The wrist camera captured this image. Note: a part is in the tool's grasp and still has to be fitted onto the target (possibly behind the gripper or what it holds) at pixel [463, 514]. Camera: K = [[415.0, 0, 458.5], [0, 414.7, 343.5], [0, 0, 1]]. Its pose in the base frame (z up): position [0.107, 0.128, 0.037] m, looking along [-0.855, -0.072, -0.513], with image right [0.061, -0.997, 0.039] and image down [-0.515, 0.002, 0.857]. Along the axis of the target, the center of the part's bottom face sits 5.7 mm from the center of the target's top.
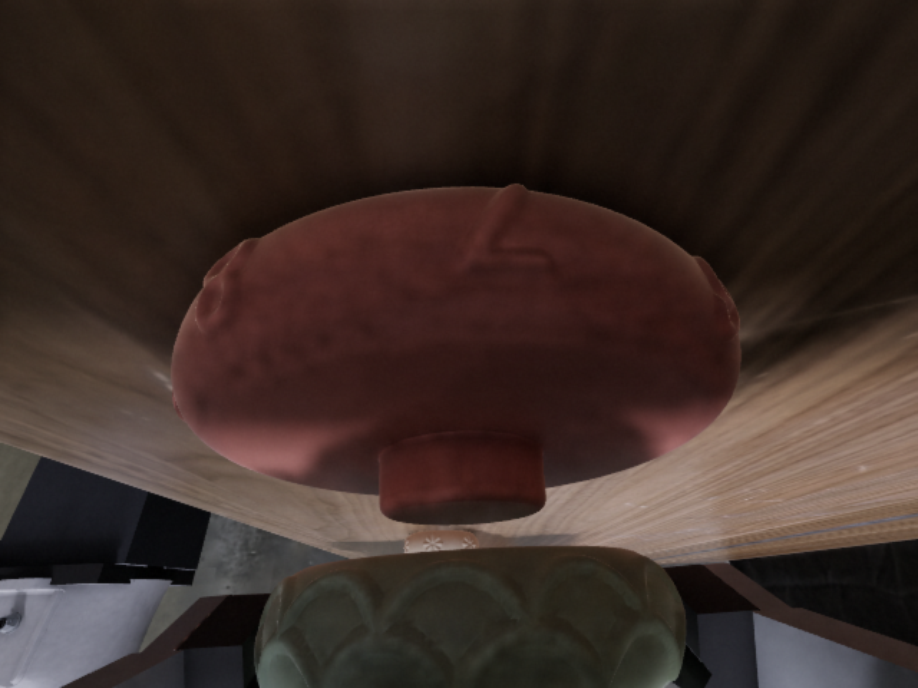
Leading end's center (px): (468, 562)
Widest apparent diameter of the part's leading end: 360 px
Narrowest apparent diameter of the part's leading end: 26 px
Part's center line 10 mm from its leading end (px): (471, 629)
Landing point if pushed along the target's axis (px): (466, 528)
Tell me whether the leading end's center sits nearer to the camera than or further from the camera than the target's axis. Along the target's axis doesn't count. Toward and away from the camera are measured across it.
Further
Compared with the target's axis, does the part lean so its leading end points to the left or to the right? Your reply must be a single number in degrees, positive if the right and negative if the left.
-1
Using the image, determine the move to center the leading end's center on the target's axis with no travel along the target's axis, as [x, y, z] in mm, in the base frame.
[16.6, 1.7, 0.0]
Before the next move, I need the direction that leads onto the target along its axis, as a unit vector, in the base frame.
[0.00, 0.00, -1.00]
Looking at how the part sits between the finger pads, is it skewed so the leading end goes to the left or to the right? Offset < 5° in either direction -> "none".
none
